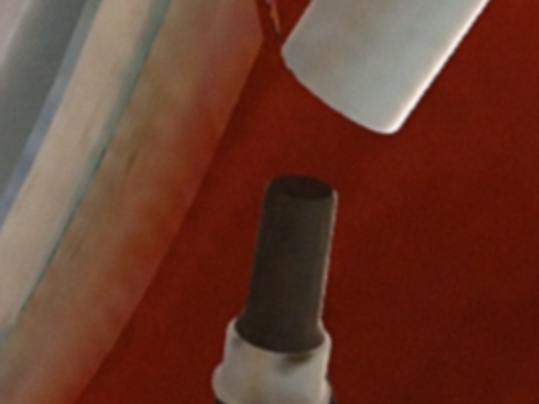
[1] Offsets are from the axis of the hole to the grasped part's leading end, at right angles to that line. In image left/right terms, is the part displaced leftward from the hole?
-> No

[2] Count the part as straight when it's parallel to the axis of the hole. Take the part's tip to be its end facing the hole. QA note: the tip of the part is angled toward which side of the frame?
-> Left

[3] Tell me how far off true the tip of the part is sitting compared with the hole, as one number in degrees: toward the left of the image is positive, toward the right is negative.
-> 23°

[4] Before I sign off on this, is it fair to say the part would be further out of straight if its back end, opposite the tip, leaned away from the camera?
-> Yes

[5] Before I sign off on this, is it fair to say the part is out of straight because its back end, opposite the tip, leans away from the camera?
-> Yes

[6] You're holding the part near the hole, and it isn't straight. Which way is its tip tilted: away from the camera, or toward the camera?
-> toward
